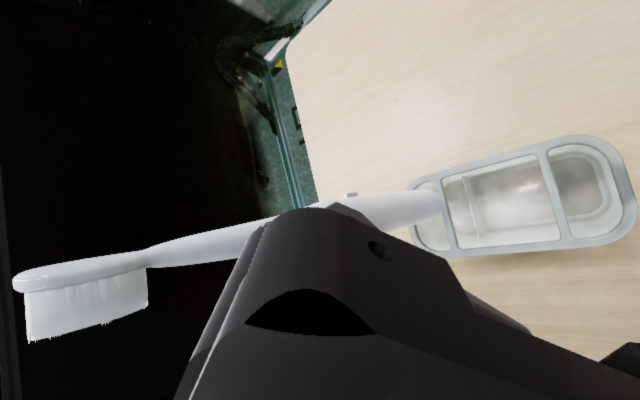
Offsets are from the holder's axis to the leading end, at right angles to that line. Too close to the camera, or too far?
Too close.
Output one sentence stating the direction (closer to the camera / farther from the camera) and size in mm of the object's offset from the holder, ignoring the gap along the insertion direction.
The object is 17 mm closer to the camera.
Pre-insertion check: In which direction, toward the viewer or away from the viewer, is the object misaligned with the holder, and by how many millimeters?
Toward the viewer, 17 mm
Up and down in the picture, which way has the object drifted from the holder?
Up
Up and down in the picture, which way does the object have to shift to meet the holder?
Down
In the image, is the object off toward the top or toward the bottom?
Top
